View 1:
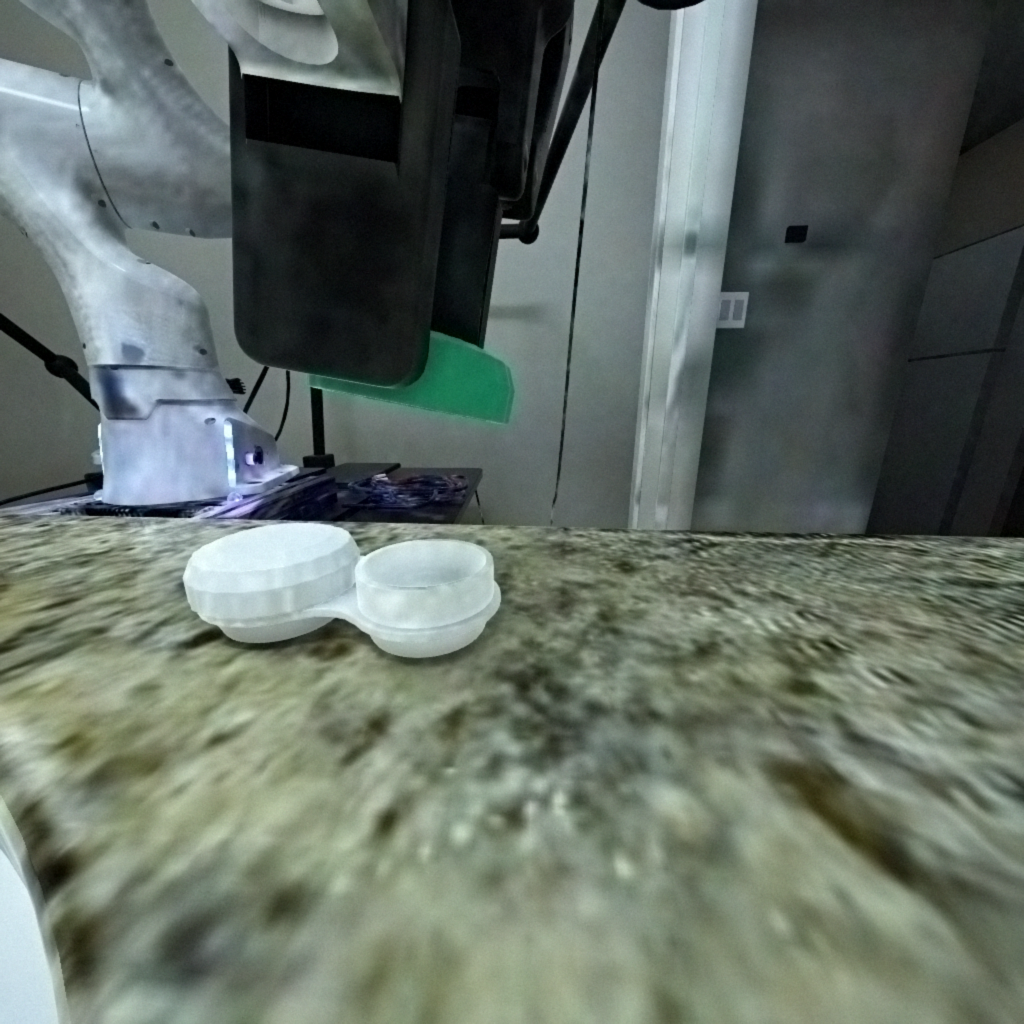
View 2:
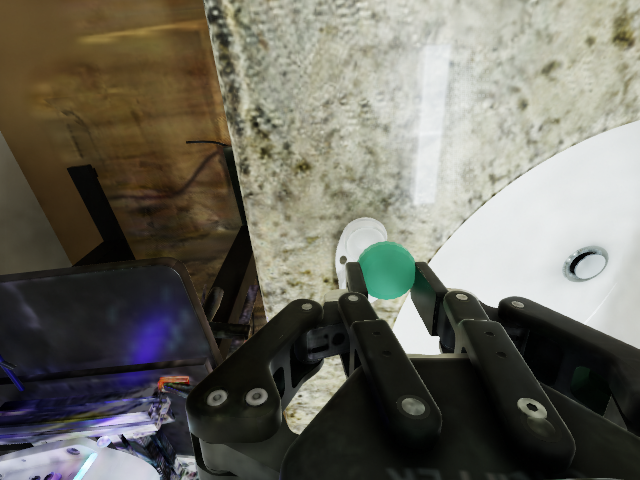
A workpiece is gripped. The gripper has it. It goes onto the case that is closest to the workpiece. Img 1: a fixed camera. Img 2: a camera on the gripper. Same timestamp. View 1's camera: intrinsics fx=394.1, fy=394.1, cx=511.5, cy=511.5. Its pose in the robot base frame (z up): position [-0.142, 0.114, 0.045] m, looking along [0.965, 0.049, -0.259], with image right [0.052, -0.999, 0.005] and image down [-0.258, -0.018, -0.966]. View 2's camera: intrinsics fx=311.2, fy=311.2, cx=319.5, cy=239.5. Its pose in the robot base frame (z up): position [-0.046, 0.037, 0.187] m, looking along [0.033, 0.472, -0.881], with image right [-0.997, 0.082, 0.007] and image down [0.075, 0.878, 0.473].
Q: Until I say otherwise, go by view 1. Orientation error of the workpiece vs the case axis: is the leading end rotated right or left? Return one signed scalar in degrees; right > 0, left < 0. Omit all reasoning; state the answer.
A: -11
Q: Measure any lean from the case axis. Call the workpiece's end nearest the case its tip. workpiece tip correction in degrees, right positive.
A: 11
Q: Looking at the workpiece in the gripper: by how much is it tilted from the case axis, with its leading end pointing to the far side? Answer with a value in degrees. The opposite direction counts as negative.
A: -1
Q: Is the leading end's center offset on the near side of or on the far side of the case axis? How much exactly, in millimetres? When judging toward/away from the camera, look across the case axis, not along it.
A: 7 mm to the near side
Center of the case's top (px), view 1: (426, 560)
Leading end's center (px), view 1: (414, 407)
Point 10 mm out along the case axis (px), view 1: (423, 512)
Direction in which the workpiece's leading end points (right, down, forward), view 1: [-0.19, 0.96, 0.20]
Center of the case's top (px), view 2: (365, 244)
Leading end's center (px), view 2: (385, 268)
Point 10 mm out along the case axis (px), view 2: (368, 252)
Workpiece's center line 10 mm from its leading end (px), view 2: (387, 276)
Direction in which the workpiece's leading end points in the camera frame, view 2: [0.07, -0.31, 0.95]
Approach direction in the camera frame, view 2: [-0.01, -0.47, 0.88]
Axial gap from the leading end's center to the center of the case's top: 30 mm
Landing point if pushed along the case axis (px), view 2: (376, 242)
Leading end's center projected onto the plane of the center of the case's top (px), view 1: (423, 573)
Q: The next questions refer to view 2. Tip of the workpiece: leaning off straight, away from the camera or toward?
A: Away
